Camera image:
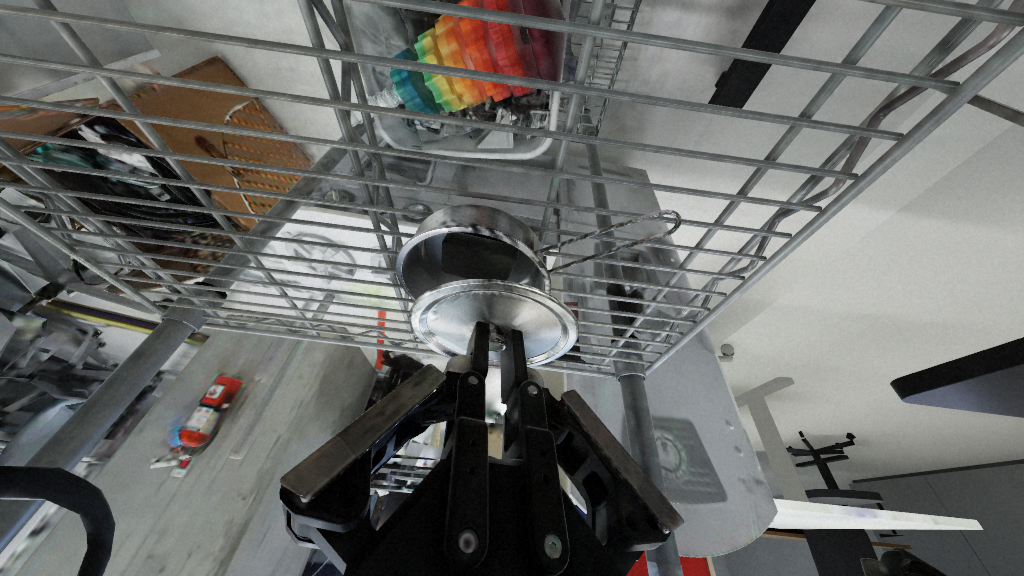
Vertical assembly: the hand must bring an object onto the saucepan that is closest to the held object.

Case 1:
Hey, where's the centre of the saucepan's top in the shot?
(473, 287)
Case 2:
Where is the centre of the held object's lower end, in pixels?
(494, 331)
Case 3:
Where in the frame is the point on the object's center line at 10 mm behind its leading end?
(492, 345)
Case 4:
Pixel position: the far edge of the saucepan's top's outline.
(469, 326)
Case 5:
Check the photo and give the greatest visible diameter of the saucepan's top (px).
158
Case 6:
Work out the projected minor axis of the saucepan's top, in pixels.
97
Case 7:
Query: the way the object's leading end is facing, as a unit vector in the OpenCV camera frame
[0.06, -0.78, 0.62]
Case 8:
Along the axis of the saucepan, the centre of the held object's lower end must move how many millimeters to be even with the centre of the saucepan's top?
27.0 mm
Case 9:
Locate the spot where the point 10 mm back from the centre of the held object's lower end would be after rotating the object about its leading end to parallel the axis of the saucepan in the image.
(492, 345)
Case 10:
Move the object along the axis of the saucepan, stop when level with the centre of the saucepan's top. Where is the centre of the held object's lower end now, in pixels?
(499, 295)
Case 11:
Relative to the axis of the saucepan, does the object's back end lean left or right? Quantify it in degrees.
1° right
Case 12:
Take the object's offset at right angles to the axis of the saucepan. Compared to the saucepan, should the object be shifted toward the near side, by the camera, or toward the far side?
Toward the near side, 4.0 mm.
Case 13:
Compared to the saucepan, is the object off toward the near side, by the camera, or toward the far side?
Toward the far side, 4.0 mm.
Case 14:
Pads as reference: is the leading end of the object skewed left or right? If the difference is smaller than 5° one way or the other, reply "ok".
ok
